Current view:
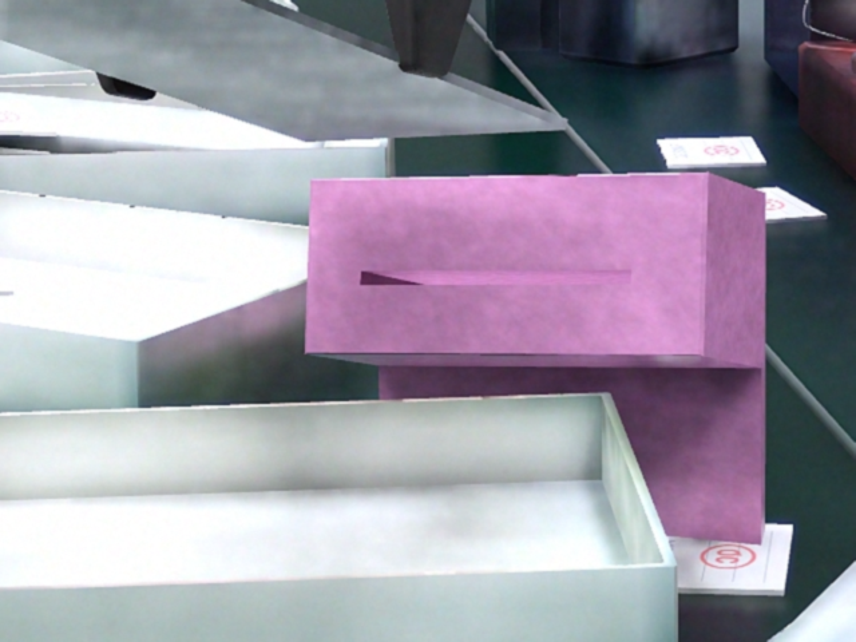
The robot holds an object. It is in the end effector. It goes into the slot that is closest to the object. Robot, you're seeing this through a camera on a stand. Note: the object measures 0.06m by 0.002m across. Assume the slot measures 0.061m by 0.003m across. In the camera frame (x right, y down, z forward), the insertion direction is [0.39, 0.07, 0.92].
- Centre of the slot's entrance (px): [493, 277]
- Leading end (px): [435, 131]
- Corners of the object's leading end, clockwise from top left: [308, 132], [568, 120], [568, 130], [307, 142]
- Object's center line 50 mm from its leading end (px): [315, 87]
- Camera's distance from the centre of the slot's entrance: 71.5 cm
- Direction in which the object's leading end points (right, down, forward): [0.46, 0.12, 0.88]
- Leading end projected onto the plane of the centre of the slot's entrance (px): [480, 146]
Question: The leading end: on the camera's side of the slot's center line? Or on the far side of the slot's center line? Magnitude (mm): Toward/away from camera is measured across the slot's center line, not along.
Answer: Far side, 11 mm
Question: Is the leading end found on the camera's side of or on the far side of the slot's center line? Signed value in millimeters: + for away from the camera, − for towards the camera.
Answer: 11
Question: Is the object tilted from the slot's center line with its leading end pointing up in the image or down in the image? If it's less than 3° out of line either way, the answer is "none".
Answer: none
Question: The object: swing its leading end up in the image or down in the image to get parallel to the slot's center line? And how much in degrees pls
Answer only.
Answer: Up, 1.3°
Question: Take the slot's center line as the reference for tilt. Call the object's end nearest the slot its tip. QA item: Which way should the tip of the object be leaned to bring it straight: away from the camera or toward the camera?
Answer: The tip should be leaned 4.8° away from the camera.
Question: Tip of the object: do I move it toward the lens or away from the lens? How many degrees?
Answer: Away from the lens, 4.8°
